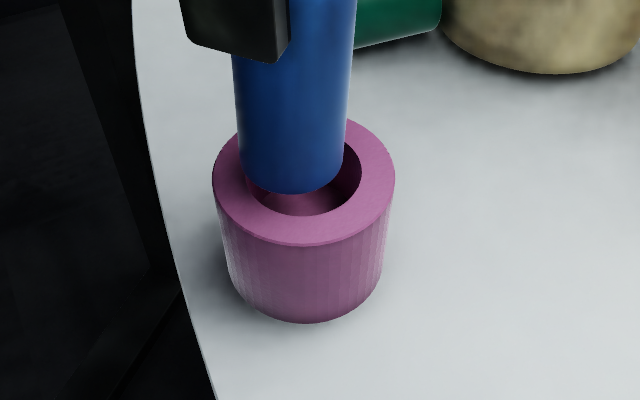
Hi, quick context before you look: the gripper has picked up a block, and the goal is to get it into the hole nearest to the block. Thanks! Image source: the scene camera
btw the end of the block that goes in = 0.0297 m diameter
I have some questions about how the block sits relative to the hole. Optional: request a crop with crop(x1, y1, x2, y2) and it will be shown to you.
crop(90, 0, 450, 360)
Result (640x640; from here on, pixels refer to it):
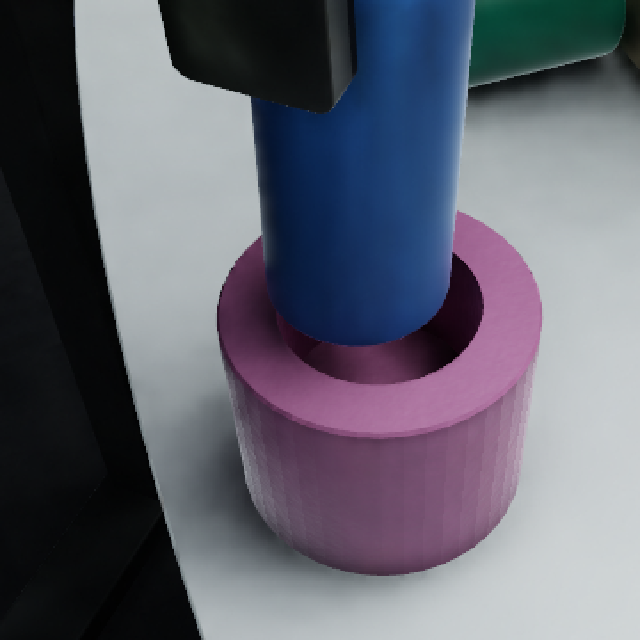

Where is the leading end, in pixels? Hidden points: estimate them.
(358, 280)

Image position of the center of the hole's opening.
(379, 303)

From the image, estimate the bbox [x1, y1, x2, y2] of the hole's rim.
[276, 231, 483, 384]

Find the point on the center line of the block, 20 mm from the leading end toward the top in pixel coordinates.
(357, 185)

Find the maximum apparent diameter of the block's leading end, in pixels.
183

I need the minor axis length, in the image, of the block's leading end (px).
131

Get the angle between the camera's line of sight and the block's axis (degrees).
44

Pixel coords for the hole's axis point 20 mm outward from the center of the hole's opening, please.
(377, 211)

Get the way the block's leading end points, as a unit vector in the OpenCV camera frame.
[-0.03, 0.65, 0.76]

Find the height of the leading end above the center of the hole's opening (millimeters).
3

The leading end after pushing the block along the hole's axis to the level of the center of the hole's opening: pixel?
(358, 294)

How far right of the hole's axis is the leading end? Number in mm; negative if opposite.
-3

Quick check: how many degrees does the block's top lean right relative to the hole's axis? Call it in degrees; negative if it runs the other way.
1

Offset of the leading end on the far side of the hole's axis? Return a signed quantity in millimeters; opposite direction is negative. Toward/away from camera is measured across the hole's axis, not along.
2
